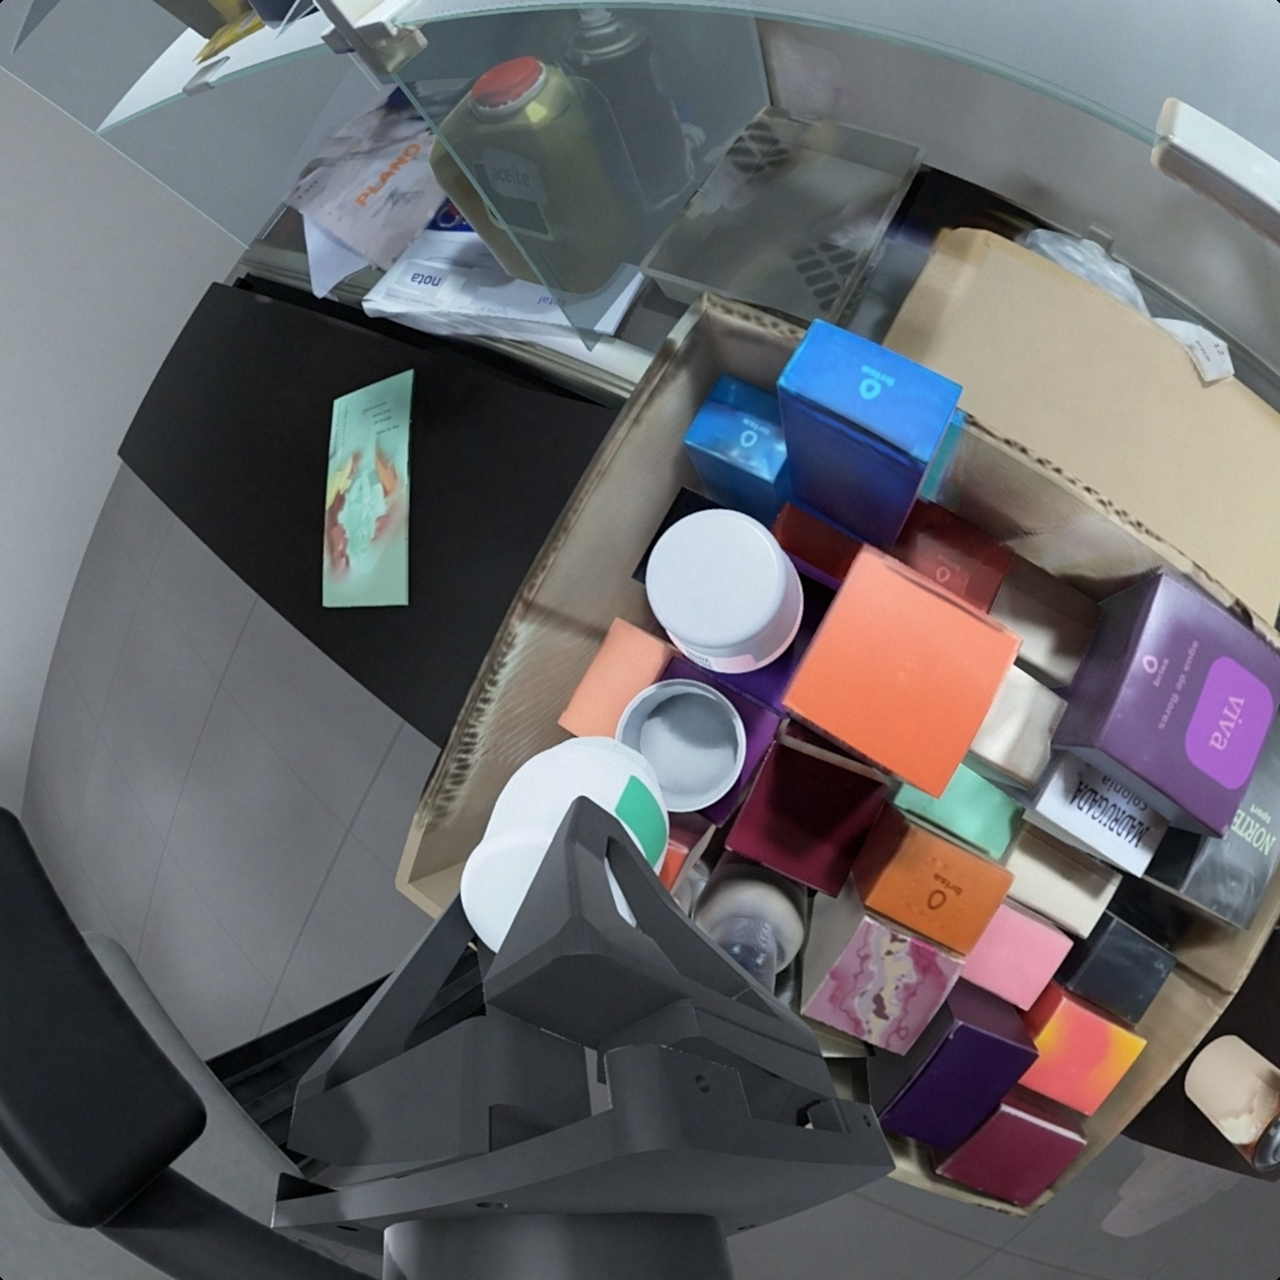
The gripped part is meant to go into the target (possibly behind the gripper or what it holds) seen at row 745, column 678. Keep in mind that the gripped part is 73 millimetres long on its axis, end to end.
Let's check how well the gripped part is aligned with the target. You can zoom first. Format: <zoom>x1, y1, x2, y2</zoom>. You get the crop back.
<zoom>490, 630, 810, 950</zoom>
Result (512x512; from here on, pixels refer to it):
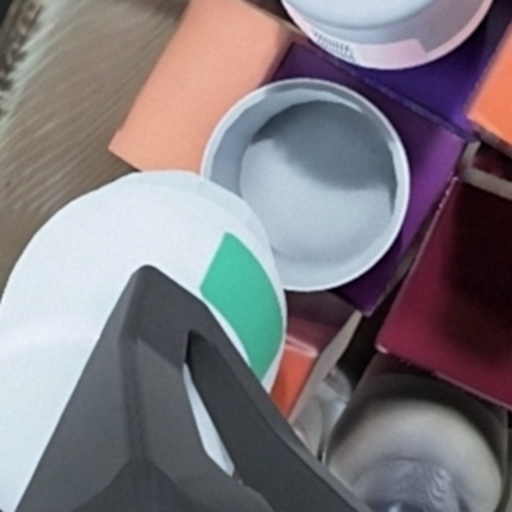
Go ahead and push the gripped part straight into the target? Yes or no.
No. Tilt the gripped part's rear end 7.4° left and 17.6° up in the image, pivoting on its leading end. Move the gripped part 21.5 mm right and 16.5 mm up in the image. Then guide it straight in.
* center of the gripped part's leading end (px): [171, 265]
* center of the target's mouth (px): [301, 185]
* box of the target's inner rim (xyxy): [208, 90, 396, 280]
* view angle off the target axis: 12.2°
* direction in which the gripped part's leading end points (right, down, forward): [0.13, -0.18, 0.97]
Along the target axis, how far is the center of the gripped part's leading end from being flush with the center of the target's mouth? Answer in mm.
Can't tell exactly from nearly end-on: about 21 to 47 mm. A look from the side would settle it.
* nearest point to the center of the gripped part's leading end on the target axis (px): [266, 192]
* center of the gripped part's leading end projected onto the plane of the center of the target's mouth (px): [219, 248]
